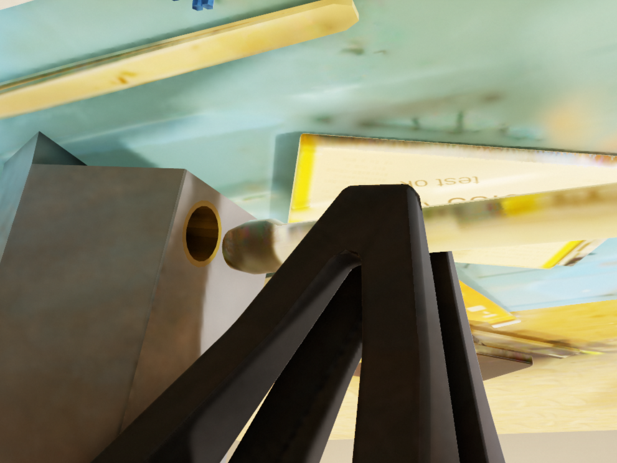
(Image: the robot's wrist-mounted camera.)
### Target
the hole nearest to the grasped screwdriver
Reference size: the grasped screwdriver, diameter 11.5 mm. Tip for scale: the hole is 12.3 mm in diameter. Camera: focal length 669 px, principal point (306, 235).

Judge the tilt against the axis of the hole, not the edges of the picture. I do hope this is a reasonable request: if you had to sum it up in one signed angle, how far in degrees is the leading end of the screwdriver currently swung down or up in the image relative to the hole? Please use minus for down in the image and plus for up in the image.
-9°
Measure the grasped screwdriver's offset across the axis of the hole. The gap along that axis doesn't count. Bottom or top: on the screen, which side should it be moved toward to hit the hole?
top
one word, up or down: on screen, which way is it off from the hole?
down
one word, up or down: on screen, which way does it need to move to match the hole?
up
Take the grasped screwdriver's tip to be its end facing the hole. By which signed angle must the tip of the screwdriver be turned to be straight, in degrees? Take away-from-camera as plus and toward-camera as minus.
-8°
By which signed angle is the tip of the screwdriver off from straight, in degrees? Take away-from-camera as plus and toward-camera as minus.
+8°
